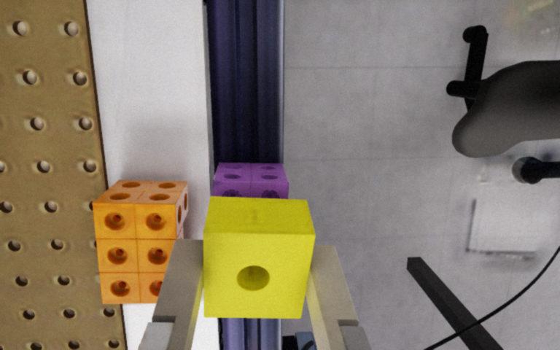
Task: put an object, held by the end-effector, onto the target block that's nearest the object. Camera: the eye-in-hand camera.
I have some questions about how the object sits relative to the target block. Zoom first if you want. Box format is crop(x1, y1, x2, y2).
crop(180, 130, 340, 290)
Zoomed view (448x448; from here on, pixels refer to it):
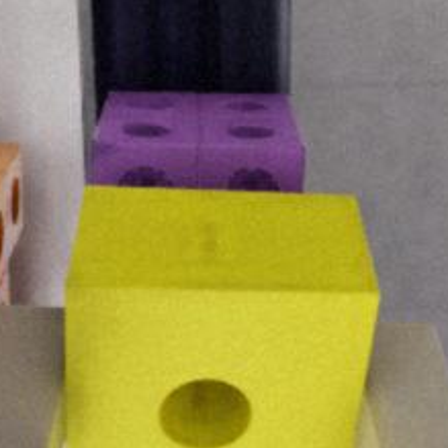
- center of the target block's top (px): (196, 285)
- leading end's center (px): (213, 305)
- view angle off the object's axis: 37°
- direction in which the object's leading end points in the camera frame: [-0.07, -0.46, 0.88]
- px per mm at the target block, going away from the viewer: 4.6
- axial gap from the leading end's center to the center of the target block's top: 8.6 mm
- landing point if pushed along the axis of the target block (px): (212, 286)
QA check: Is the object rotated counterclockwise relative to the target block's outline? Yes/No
No
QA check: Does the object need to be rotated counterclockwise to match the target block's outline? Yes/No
Yes
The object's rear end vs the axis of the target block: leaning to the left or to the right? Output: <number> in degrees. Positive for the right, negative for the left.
-1
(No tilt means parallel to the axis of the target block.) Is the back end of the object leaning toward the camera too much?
No
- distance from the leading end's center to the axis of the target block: 3.1 mm
